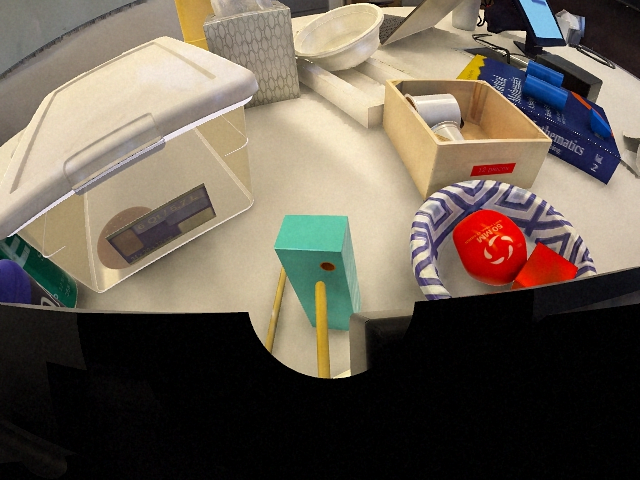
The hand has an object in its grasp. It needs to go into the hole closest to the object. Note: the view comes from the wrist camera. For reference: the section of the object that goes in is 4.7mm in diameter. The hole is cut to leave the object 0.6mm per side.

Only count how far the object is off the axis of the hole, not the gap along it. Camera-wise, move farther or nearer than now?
Nearer
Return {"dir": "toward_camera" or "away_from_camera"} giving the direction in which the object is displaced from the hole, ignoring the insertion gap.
{"dir": "away_from_camera"}
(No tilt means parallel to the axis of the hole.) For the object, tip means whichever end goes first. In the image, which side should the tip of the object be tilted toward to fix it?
Right
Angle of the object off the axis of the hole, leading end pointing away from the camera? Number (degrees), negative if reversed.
2
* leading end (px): [320, 283]
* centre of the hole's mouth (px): [327, 266]
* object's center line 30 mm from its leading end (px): [322, 346]
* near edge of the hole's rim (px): [328, 263]
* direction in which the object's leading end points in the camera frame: [-0.03, -0.78, 0.62]
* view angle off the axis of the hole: 57°
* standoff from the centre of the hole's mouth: 6.5 mm
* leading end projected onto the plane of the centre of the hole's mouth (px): [322, 271]
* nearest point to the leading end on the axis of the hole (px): [325, 278]
